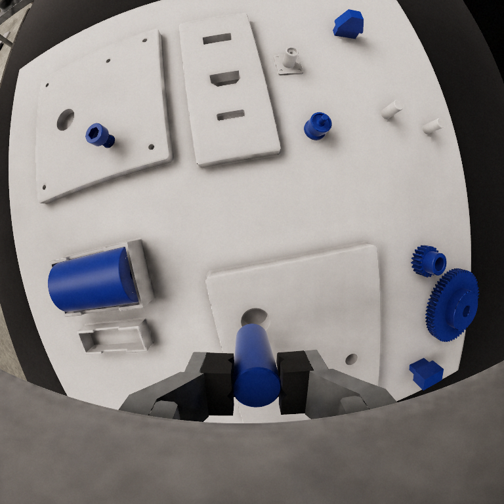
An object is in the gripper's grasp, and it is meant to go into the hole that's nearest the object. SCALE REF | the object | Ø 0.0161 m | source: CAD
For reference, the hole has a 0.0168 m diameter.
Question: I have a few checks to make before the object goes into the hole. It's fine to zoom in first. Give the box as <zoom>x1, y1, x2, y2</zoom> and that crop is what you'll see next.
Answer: <zoom>190, 230, 370, 410</zoom>
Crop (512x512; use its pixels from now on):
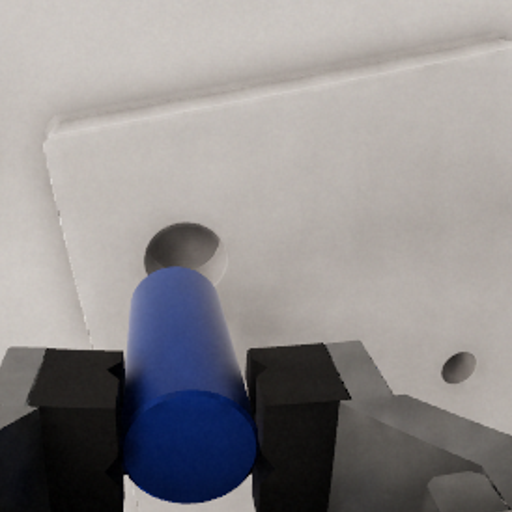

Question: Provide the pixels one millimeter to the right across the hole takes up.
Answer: 4.9

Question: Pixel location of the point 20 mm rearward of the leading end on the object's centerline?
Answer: [179, 353]

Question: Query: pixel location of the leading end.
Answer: [175, 308]

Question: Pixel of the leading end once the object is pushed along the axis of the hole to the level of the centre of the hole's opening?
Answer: [171, 262]

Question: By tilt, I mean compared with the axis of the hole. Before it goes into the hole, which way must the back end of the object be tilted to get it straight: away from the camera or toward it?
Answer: The back end must be tilted 7° away from the camera.

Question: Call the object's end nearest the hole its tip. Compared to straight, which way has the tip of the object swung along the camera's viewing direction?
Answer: Away from the camera

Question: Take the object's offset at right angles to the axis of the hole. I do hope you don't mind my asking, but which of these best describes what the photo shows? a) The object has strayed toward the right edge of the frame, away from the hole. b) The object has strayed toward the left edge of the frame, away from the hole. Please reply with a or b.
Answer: b

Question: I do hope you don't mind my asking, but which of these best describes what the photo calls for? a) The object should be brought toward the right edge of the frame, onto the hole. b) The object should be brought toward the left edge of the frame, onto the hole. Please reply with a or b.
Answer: a

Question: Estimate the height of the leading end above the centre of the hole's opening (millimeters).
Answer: 21.0

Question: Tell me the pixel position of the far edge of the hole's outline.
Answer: [189, 297]

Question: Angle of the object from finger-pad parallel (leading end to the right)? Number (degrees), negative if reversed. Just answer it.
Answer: -1

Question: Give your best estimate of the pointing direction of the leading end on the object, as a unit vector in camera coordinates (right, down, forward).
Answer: [-0.03, -0.01, 1.00]

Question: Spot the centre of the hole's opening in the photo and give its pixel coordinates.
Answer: [185, 260]
